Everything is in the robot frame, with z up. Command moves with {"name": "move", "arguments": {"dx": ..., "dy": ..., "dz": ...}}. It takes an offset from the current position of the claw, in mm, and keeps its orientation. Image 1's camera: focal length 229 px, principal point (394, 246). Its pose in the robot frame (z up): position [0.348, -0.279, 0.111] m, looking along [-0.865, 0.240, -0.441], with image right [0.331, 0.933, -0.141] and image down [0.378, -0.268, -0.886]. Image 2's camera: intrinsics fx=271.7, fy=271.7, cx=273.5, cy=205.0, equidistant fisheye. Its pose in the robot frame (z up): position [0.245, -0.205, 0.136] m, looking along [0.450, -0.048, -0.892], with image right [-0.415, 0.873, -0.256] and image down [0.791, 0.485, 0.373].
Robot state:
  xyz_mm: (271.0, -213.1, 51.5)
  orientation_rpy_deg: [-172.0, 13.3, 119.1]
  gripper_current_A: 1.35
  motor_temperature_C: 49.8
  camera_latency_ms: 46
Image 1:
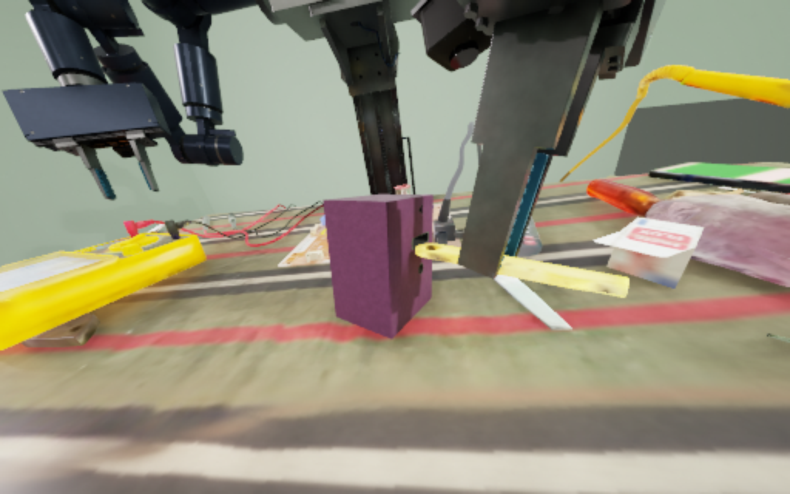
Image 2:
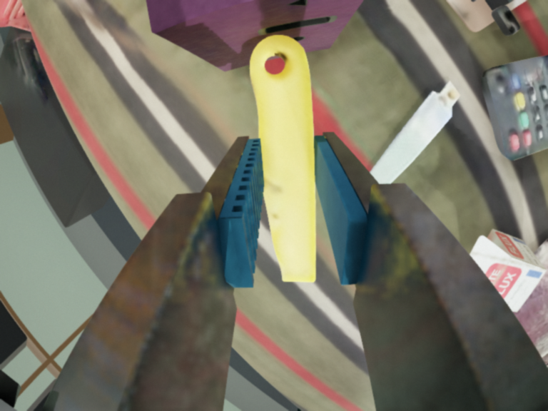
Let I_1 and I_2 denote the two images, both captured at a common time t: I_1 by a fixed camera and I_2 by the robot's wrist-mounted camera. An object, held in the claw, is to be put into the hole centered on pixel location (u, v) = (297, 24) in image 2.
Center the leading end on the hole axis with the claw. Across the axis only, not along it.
{"name": "move", "arguments": {"dx": -4.8, "dy": 6.0, "dz": 1.2}}
